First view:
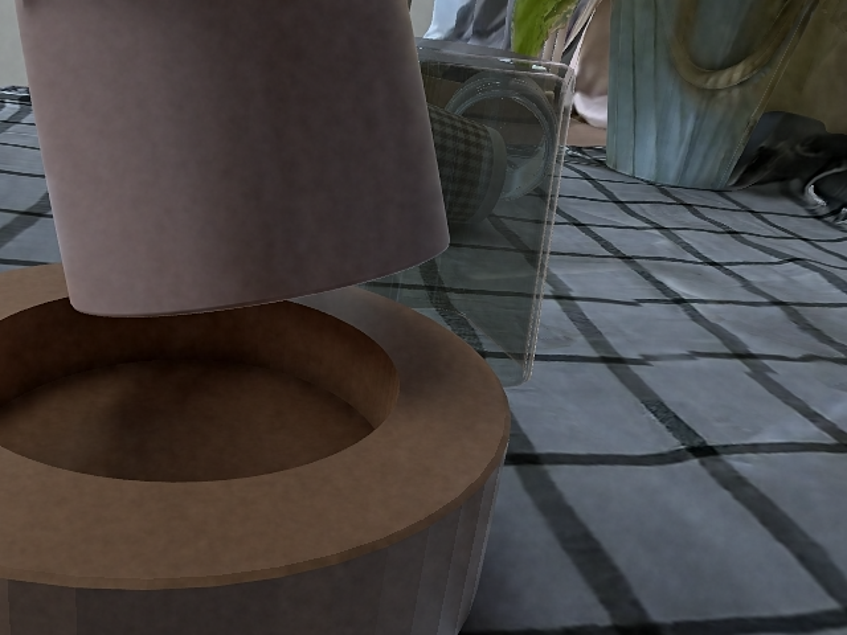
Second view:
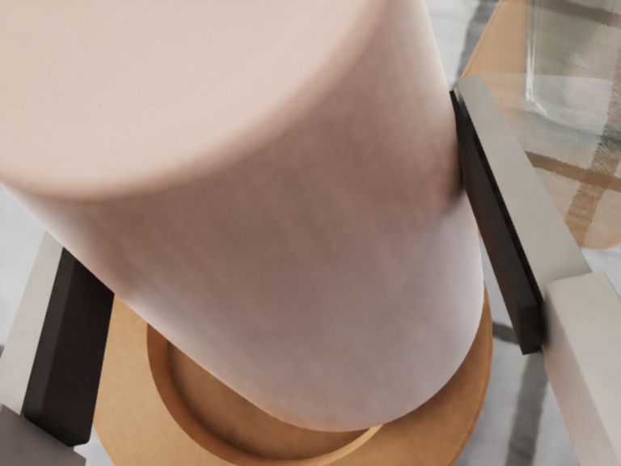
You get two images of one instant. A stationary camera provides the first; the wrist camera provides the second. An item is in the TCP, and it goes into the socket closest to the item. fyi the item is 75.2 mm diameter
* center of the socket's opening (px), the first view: (191, 361)
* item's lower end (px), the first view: (268, 268)
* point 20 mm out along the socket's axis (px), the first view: (195, 261)
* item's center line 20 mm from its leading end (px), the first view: (250, 170)
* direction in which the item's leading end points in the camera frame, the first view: [0.13, 0.96, 0.24]
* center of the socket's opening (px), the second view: (279, 329)
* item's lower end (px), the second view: (339, 287)
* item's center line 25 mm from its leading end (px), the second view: (317, 250)
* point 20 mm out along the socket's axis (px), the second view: (268, 327)
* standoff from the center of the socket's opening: 14.0 mm
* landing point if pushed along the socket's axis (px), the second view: (340, 291)
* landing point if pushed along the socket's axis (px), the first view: (263, 330)
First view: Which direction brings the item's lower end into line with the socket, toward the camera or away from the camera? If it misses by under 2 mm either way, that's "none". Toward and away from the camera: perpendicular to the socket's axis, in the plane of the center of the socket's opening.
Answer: toward
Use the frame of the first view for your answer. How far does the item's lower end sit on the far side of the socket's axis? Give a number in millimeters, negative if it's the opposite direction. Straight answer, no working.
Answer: +16.1
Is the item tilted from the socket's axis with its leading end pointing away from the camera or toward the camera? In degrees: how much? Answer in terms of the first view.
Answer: 11 degrees toward
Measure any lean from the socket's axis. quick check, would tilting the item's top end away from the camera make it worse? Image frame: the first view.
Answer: yes
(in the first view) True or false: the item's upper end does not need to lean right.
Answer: false
